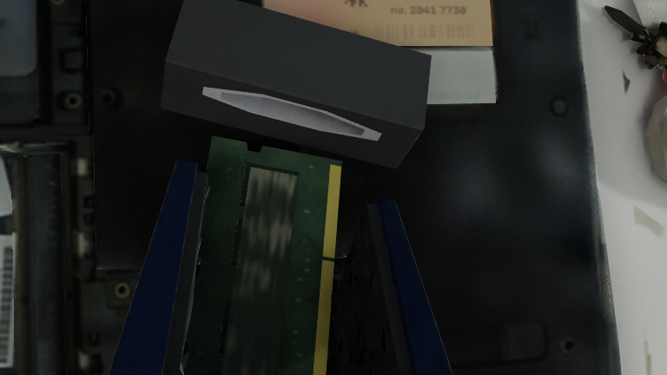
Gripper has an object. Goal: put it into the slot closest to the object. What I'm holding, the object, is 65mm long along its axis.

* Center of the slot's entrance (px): (293, 113)
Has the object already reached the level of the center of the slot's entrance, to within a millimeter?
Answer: No
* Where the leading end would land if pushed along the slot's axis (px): (284, 116)
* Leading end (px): (277, 149)
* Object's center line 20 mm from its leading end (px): (267, 231)
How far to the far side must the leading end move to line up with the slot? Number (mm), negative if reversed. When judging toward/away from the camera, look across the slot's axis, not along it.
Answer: -2.0
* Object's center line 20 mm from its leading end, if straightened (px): (261, 230)
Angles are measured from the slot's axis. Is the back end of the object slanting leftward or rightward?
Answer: It slants rightward.
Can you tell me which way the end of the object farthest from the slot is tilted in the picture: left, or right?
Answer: Right
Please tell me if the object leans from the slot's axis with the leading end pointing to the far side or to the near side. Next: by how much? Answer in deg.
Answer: Far side, 1 deg
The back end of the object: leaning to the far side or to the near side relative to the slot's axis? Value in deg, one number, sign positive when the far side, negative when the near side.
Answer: -1
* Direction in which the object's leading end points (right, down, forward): [0.07, -0.86, 0.50]
